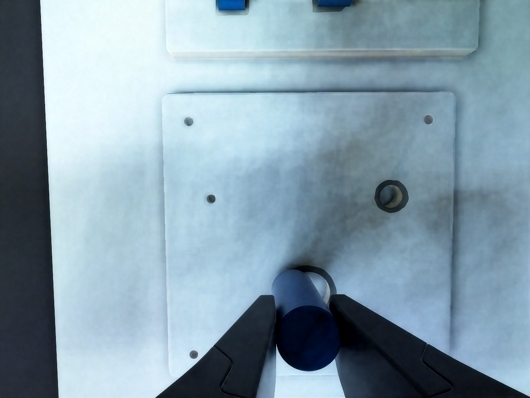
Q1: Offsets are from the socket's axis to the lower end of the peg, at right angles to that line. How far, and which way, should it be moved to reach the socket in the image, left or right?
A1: 5.4 mm right
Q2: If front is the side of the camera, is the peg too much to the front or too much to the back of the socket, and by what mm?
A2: Too much to the front, 4.5 mm.
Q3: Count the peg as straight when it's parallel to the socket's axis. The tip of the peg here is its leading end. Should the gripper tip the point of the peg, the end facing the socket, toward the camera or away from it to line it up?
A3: Toward the camera
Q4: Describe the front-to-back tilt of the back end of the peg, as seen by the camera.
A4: Leaning toward the camera
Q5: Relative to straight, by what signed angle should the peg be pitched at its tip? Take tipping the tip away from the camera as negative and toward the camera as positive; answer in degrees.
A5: +4°
